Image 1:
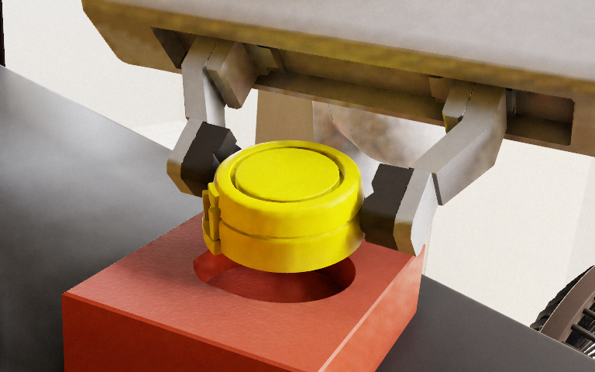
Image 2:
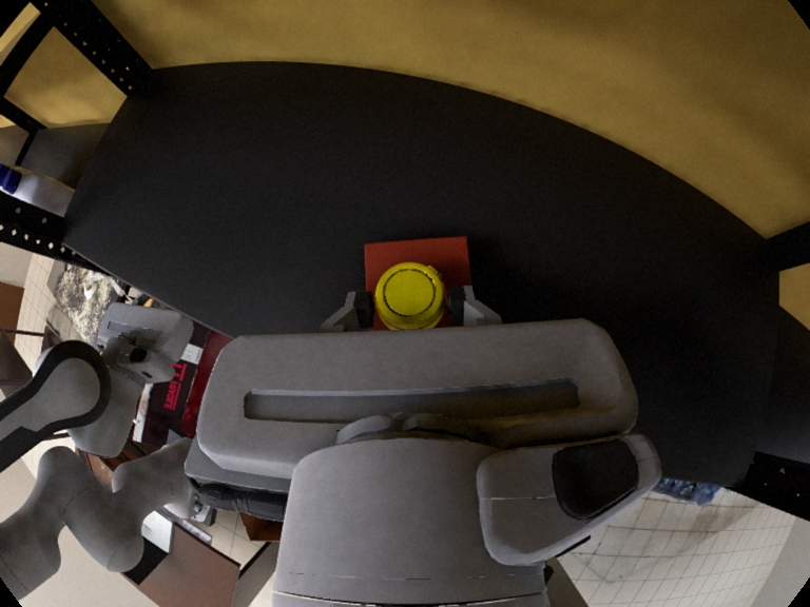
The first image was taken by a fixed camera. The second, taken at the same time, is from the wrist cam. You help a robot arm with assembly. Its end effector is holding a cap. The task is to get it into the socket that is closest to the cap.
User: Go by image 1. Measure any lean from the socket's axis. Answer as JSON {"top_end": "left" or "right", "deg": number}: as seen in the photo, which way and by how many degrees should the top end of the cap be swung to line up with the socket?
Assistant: {"top_end": "right", "deg": 4.7}
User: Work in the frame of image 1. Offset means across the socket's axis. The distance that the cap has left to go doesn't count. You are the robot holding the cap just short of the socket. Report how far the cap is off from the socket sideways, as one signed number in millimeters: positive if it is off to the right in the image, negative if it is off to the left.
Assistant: +2.0 mm
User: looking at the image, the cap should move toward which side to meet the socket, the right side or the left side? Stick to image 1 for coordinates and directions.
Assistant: the left side
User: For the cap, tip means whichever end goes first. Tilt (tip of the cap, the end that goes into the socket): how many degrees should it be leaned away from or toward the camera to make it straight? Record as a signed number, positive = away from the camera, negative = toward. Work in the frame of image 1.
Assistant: -10.4°
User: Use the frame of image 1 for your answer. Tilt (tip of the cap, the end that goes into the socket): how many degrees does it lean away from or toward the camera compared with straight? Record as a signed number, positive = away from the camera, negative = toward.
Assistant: 10.4°
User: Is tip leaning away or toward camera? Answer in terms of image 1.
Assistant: away
